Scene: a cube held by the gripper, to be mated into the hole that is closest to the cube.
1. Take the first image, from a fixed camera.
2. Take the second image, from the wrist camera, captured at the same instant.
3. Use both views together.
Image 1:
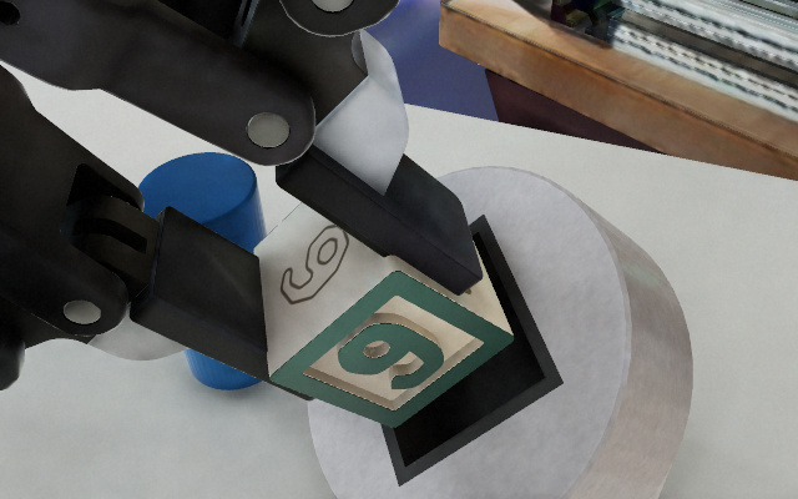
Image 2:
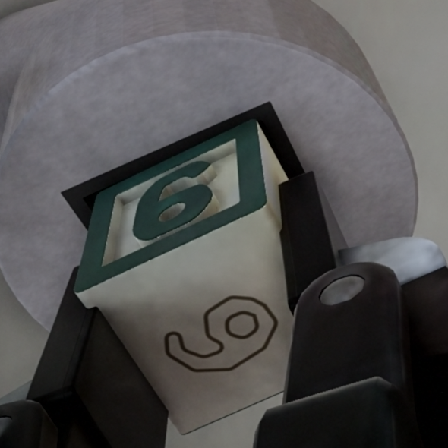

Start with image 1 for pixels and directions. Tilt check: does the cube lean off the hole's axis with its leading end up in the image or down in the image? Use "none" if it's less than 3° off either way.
Down

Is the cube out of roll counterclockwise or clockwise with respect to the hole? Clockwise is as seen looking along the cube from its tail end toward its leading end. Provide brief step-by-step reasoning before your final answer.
Across its leading end, its midline runs from [378, 364] to [490, 275]
Matched to the hole, that would run from [377, 362] to [491, 278]
So it's rolled about 2° counterclockwise
So: Counterclockwise

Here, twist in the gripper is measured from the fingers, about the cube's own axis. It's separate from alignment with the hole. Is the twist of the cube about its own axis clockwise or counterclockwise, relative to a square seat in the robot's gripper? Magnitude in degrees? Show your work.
Across its leading end, its midline runs from [378, 364] to [490, 275]
Square in the fingers, that would run from [377, 362] to [491, 278]
So it's rolled about 2° counterclockwise
So: 2° counterclockwise

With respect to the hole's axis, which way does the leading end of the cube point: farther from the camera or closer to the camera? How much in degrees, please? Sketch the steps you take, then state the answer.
Leading end at [432, 321]
30 mm back along its center line: [315, 258]
If it were straight, that would be at [320, 276]
The difference has a component of 12.3 px farther from the camera
At about 3.9 px/mm, that's 12.3 / 3.9 = 3.2 mm
Its tail end leans asin(3.2 / 30) = 6° that way, so its leading end points closer to the camera
So: 6° closer

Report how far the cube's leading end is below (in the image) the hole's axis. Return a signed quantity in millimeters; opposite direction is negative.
-3.7

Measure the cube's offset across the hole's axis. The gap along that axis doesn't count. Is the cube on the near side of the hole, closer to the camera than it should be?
No

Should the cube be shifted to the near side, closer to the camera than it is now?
Yes
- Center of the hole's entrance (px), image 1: [442, 346]
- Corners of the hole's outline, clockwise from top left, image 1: [360, 321], [478, 231], [545, 377], [405, 467]
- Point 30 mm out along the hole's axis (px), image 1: [333, 305]
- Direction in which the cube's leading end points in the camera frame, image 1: [0.68, 0.41, 0.62]
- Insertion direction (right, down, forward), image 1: [0.64, 0.31, 0.70]
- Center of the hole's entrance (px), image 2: [213, 230]
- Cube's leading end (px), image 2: [217, 225]
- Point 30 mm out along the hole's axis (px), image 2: [229, 348]
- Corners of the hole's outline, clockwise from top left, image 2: [81, 197], [261, 119], [332, 260], [172, 326]
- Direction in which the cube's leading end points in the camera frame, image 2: [-0.12, -0.49, 0.86]
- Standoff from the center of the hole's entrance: 3.9 mm
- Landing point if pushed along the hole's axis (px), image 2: [215, 212]
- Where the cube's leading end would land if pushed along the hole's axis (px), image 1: [444, 326]

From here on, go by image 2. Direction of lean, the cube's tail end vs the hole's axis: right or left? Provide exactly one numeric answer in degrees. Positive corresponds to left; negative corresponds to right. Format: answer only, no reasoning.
3

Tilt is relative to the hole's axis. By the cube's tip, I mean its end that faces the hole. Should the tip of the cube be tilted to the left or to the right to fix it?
The tip should be tilted to the left.
